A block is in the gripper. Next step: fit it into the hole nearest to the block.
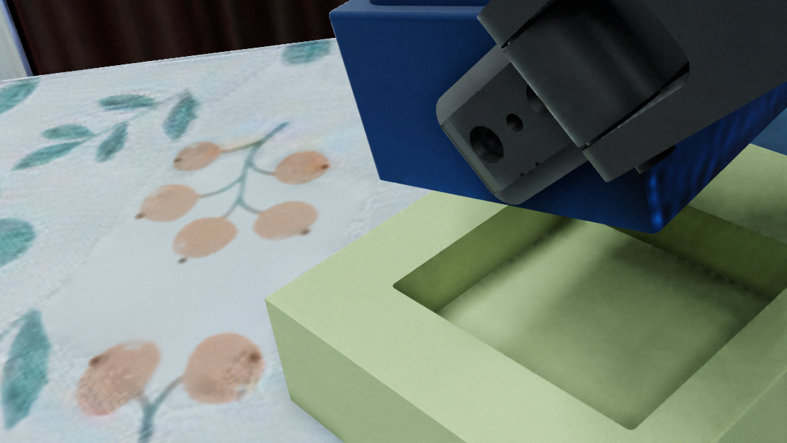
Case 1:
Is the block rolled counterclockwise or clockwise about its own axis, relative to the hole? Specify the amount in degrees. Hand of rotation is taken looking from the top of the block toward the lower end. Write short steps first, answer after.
Across its lower end, its midline runs from (474, 109) to (752, 140)
Matched to the hole, that would run from (482, 104) to (744, 147)
So it's rolled about 5° counterclockwise
Answer: counterclockwise, 5°
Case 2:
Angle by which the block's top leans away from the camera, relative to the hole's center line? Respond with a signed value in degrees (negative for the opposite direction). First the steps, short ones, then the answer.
Lower end at (596, 123)
10 mm back along its center line: (587, 76)
If it were straight, that would be at (595, 77)
The difference has a component of 2.3 px farther from the camera
At about 2.48 px/mm, that's 2.3 / 2.48 = 0.9 mm
Its top leans asin(0.9 / 10) = 5° that way, so its lower end points closer to the camera
Answer: +5
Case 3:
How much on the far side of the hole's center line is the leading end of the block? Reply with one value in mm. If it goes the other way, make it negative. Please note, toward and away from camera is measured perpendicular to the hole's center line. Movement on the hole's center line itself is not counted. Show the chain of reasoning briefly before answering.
Lower end at (596, 123), hole at (597, 272)
Gap along the axis ≈ 38.0 mm
Pushed straight in, it lands at (598, 273)
Its miss has a component of 1.7 px closer to the camera
Scale that way ≈ 2.91 px/mm
Offset = 1.7 / 2.91 = 0.6 mm
Answer: -0.6
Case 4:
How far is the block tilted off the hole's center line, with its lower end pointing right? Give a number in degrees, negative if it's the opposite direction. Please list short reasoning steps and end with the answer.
Lower end at (596, 123)
10 mm back along its center line: (587, 76)
If it were straight, that would be at (595, 77)
The difference has a component of 8.5 px left
At about 5.4 px/mm, that's 8.5 / 5.4 = 1.6 mm
Its top leans asin(1.6 / 10) = 9° that way, so its lower end points right
Answer: +9
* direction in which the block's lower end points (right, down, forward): [0.29, 0.86, 0.42]
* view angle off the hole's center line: 51°
